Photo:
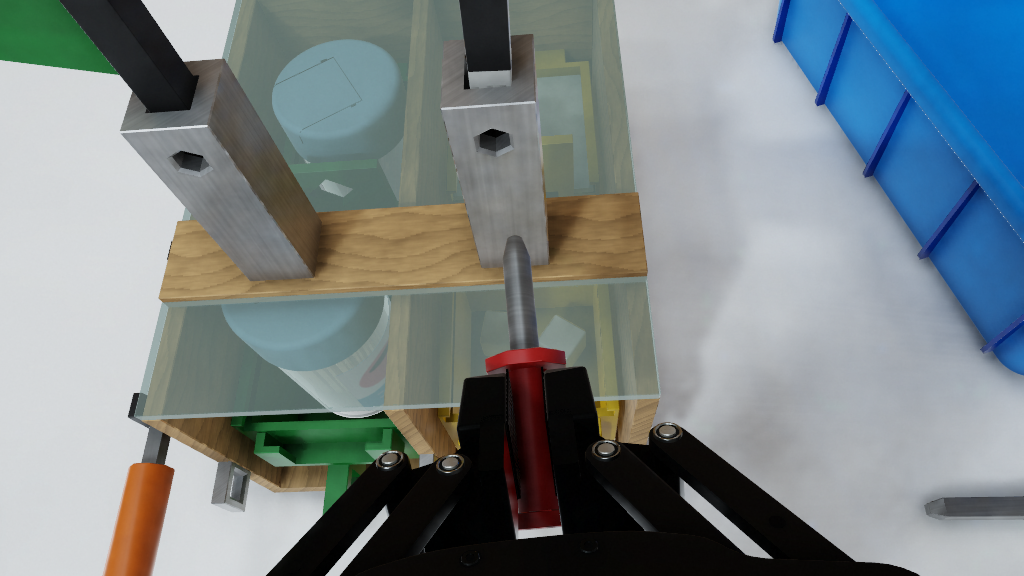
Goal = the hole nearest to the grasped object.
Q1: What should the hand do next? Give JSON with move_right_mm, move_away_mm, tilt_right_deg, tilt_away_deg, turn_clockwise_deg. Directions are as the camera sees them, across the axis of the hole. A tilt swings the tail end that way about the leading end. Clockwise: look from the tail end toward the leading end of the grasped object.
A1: {"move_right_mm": -4.2, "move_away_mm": -7.1, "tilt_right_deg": -4, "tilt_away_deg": -8, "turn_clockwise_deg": 0}
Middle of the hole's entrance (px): (494, 142)
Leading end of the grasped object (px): (514, 237)
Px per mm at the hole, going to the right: 4.5
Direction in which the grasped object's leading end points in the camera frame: [-0.08, -0.94, 0.34]
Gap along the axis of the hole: 20.4 mm
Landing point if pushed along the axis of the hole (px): (512, 162)
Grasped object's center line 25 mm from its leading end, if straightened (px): (516, 343)
